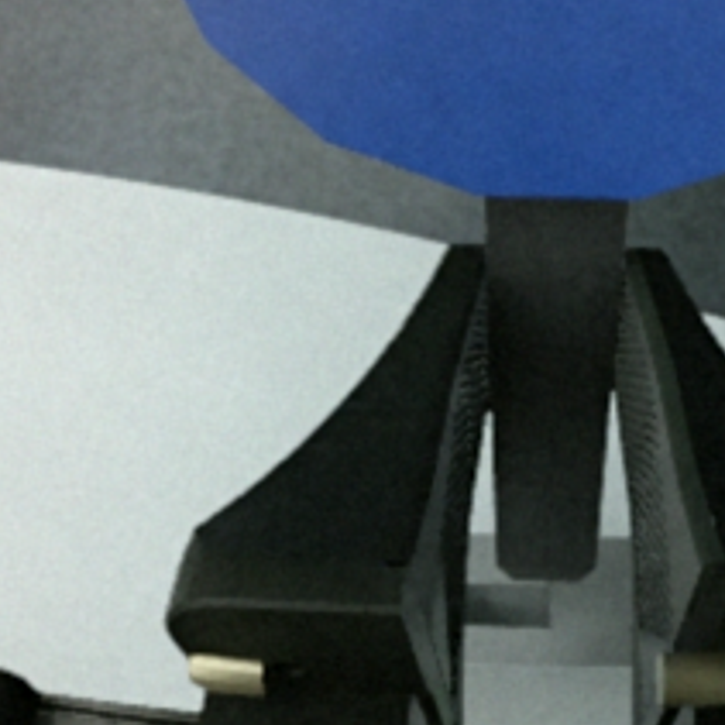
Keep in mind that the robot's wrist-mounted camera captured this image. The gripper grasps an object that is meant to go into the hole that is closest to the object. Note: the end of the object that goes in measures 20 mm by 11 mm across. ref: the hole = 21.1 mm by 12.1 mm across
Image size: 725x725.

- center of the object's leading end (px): [546, 573]
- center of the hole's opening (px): [507, 605]
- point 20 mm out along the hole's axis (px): [506, 549]
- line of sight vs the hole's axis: 35°
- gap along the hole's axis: 15.0 mm
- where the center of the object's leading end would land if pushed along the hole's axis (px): [543, 613]

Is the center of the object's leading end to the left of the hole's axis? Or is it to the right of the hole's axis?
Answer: right

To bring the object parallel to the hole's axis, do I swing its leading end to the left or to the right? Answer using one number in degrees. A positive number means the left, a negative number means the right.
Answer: 1

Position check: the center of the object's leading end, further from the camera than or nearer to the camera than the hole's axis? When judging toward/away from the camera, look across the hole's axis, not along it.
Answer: nearer

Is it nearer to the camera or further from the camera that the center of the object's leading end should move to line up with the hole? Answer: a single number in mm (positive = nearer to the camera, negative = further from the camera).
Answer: -2.1

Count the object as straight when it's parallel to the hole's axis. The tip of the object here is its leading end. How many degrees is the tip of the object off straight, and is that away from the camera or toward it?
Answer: 4°, toward the camera

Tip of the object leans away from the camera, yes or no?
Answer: No
